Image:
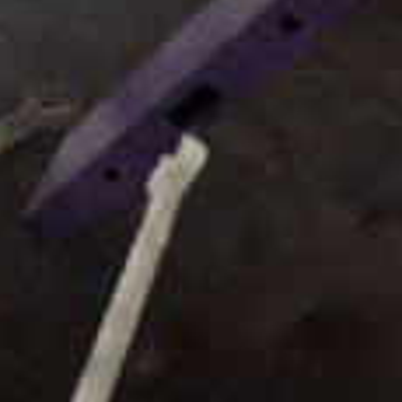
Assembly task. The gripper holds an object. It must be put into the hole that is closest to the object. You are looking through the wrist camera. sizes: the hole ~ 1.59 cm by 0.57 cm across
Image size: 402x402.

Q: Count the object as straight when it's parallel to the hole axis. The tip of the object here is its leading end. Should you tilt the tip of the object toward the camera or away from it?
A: toward
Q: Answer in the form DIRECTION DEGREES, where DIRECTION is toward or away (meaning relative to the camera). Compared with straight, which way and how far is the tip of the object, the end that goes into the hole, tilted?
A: away 7
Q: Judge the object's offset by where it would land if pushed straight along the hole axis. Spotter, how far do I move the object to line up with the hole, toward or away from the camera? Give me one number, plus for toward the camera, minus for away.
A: -3.6 mm
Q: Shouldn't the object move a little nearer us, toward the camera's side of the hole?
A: No
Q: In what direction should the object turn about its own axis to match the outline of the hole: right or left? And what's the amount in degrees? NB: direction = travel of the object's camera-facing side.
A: right, 4°
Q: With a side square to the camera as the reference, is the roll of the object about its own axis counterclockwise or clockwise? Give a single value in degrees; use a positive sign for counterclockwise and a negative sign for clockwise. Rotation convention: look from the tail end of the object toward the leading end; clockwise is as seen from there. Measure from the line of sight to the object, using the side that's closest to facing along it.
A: -20
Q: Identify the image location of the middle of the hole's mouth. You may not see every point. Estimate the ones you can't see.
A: (193, 106)
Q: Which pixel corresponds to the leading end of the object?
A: (184, 149)
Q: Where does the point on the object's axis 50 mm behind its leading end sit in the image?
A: (127, 302)
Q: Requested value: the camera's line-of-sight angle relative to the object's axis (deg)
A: 37°
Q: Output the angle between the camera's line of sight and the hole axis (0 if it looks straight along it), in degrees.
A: 42°
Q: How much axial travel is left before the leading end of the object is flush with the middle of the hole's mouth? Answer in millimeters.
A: 18.2 mm
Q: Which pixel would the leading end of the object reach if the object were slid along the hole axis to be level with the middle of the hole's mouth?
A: (205, 99)
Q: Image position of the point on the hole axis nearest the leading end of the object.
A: (171, 157)
